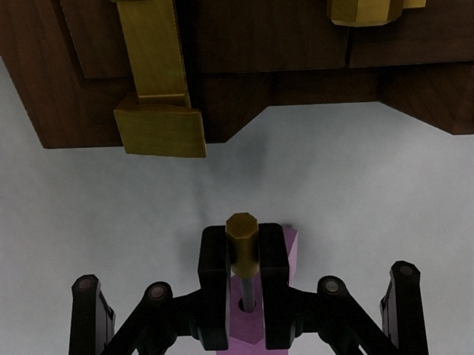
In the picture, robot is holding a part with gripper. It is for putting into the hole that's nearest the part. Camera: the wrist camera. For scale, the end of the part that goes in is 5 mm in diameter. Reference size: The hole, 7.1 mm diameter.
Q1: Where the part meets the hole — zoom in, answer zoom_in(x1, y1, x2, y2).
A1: zoom_in(200, 250, 300, 350)
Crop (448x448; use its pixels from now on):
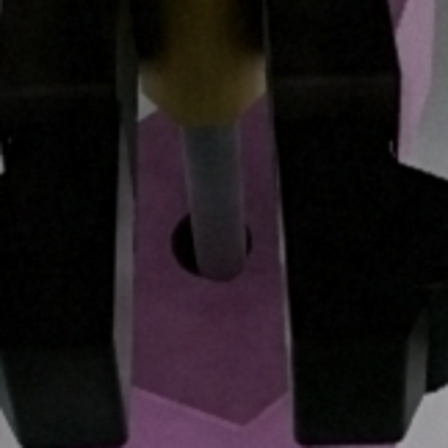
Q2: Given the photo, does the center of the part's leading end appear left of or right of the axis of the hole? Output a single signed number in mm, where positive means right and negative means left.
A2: 0.9
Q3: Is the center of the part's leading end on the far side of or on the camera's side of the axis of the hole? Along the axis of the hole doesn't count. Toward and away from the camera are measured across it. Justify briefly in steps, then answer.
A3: Leading end at (221, 263), hole at (211, 241)
Gap along the axis ≈ 1.5 mm
Pushed straight in, it lands at (222, 271)
Its miss has a component of 30.9 px towards the camera
Scale that way ≈ 8.81 px/mm
Offset = 30.9 / 8.81 = 3.5 mm
Answer: Camera's side
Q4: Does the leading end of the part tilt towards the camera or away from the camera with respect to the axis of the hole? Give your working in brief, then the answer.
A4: If it were straight, the part would be seen about 34° from end-on
It's seen about 22° from end-on
Its tail end leans 34 - 22 = 12° towards the camera, so its leading end points away from the camera
Answer: Away
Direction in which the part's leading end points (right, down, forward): [0.06, 0.68, 0.73]
